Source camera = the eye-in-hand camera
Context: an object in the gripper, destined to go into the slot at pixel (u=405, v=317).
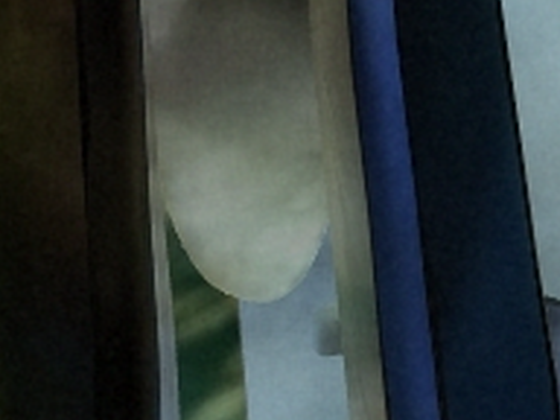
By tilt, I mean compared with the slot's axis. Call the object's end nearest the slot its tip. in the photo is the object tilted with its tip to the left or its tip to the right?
left
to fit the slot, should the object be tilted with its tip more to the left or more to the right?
right
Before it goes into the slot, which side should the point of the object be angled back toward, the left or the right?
It should be angled back toward the right.
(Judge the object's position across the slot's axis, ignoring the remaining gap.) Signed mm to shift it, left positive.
-9.8 mm
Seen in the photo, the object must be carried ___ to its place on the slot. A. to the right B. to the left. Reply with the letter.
A
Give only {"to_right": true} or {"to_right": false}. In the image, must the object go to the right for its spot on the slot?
{"to_right": true}
